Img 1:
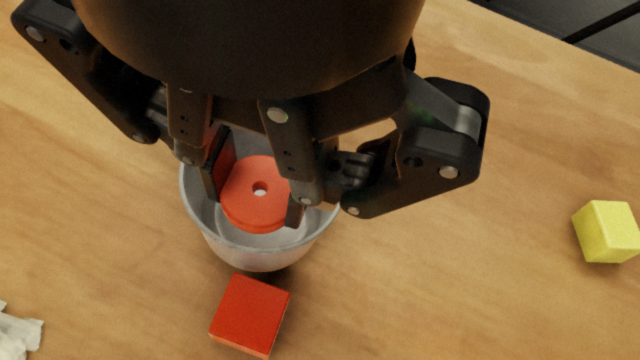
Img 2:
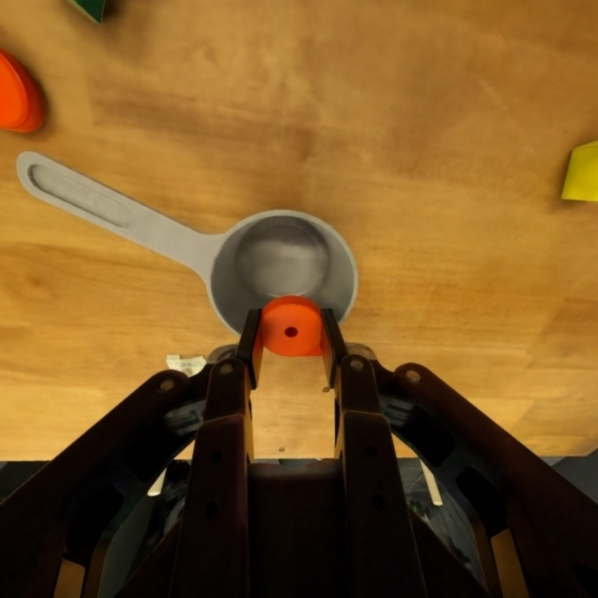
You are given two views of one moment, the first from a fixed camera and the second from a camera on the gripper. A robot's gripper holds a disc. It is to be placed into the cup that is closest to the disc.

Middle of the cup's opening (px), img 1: [264, 173]
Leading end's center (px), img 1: [260, 197]
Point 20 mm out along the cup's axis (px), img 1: [266, 152]
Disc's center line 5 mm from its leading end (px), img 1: [260, 193]
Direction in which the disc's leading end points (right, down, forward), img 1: [-0.11, 0.42, 0.90]
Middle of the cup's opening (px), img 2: [284, 291]
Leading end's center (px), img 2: [291, 322]
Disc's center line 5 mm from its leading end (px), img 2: [291, 327]
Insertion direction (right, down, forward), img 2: [-0.07, -0.46, 0.89]
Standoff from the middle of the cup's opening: 6.1 mm
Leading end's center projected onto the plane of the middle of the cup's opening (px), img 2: [291, 316]
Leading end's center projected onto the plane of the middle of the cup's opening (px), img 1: [259, 203]
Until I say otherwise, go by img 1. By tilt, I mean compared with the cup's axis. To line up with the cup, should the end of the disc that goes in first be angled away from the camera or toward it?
toward
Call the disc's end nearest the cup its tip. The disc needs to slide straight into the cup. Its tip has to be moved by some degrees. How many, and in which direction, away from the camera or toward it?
3 degrees, toward the camera.
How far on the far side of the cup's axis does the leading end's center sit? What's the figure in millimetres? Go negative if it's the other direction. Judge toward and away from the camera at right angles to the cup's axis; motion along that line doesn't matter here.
-17.4
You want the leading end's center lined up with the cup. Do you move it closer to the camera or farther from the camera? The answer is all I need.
Farther
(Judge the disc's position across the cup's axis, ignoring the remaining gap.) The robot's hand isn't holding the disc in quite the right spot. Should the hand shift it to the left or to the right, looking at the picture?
It should shift it to the right.
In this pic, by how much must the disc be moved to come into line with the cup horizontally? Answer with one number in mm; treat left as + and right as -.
-1.4 mm
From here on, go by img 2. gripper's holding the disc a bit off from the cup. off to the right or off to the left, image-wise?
to the right
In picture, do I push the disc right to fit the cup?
No
